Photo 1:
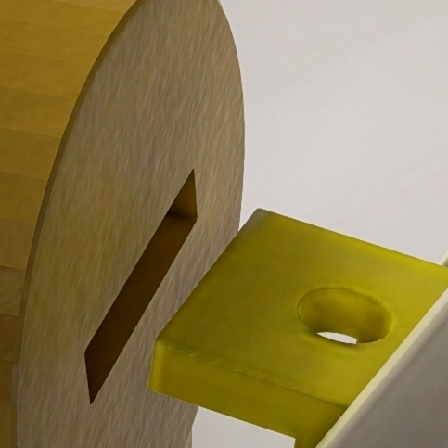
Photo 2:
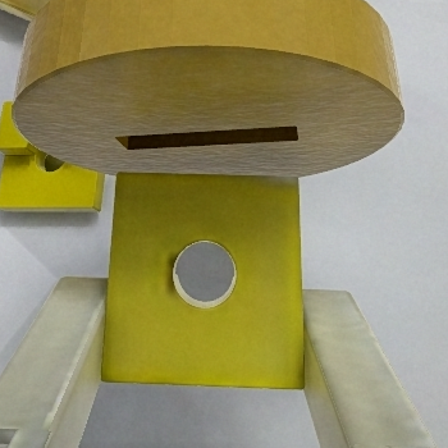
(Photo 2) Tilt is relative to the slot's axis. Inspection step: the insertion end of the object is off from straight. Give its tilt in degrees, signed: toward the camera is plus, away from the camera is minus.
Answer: 7°

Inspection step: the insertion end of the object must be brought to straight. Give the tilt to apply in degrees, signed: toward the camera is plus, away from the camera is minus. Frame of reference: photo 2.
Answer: -7°

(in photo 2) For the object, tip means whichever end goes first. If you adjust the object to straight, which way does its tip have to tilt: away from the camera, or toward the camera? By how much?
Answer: Away from the camera, 7 degrees
